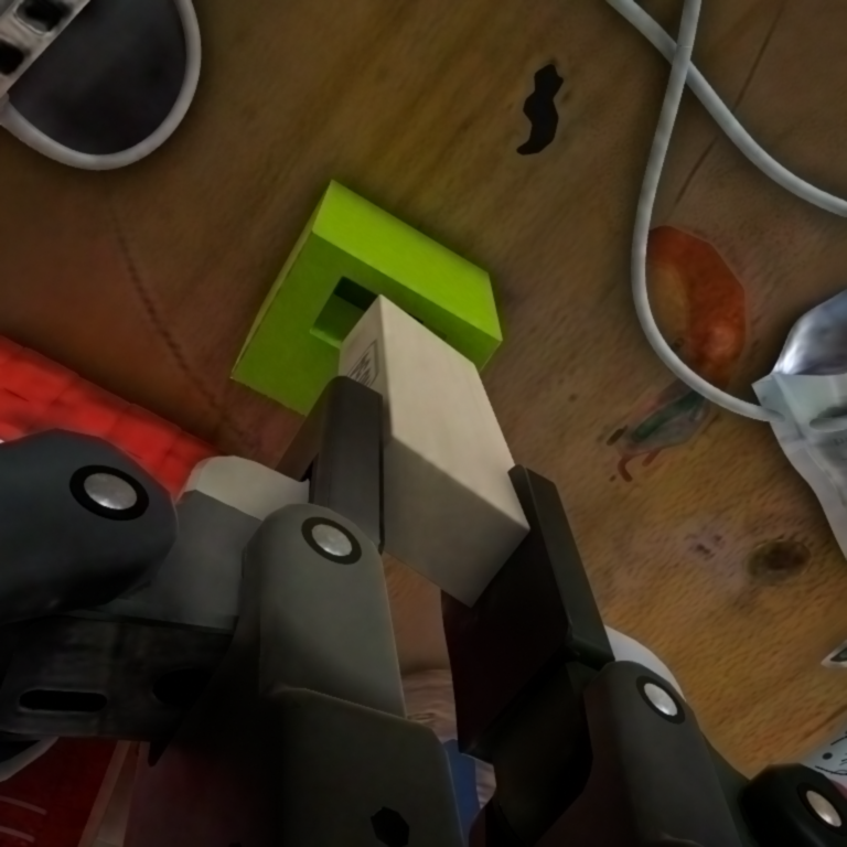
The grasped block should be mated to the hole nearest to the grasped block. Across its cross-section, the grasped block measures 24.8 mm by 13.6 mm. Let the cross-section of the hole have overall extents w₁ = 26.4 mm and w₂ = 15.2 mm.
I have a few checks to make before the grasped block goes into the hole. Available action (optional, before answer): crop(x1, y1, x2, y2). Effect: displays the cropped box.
crop(170, 130, 650, 610)
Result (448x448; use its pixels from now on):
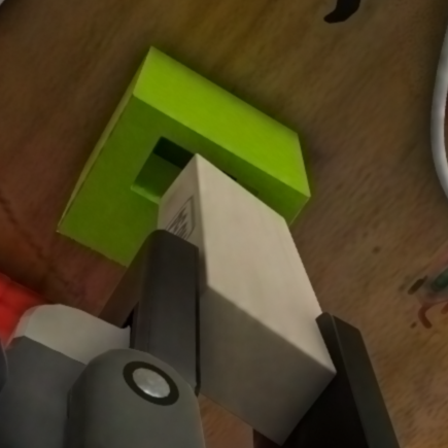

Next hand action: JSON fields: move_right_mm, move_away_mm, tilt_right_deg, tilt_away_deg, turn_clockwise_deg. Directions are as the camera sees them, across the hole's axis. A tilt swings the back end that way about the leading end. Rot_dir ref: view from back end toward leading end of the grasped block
{"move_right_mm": -6.6, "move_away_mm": 1.1, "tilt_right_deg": -3, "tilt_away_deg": 7, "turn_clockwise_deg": -7}

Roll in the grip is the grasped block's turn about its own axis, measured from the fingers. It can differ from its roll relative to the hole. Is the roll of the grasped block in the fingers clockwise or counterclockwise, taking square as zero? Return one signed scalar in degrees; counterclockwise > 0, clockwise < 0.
-7

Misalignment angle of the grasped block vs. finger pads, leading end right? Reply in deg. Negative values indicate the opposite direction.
2
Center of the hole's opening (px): (194, 190)
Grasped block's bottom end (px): (222, 209)
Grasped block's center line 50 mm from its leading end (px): (238, 299)
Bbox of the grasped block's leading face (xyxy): [158, 151, 285, 264]
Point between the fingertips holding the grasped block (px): (228, 330)
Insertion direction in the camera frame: [0.00, -0.48, 0.88]
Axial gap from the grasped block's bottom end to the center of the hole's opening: 12.5 mm
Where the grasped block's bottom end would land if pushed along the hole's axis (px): (223, 188)
